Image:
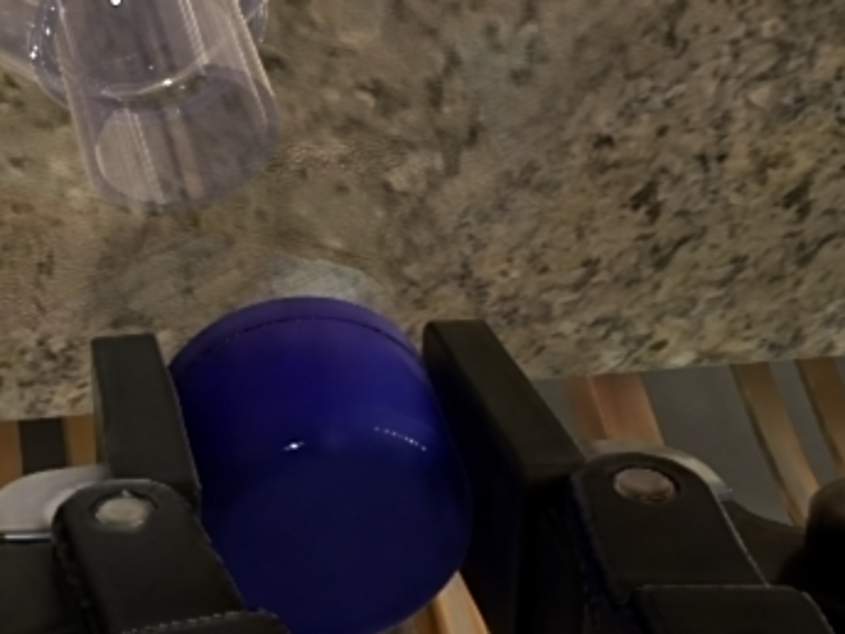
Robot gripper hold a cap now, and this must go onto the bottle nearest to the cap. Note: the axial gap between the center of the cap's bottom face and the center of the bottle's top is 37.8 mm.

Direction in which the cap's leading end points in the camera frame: [-0.10, -0.50, 0.86]
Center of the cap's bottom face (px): [289, 411]
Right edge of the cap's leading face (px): [425, 371]
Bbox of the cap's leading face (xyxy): [149, 294, 428, 517]
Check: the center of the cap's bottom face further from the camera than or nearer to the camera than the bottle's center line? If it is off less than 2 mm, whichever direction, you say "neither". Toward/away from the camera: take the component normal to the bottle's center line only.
Further
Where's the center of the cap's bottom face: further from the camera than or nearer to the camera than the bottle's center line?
Further
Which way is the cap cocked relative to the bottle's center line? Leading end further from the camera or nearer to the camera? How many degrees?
Further, 16°
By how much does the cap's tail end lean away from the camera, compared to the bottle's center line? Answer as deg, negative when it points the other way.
-16
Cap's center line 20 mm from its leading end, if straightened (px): [341, 569]
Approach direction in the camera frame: [-0.20, -0.70, 0.68]
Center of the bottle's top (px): [182, 141]
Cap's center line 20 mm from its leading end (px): [325, 538]
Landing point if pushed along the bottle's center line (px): [211, 172]
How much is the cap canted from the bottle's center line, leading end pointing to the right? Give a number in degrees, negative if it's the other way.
2
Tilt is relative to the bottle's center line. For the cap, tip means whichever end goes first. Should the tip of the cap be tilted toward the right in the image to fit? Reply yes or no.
no
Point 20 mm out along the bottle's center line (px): [219, 260]
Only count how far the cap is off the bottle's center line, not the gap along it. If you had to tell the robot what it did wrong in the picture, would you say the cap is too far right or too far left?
I'd say it's too far right.
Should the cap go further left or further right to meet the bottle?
left
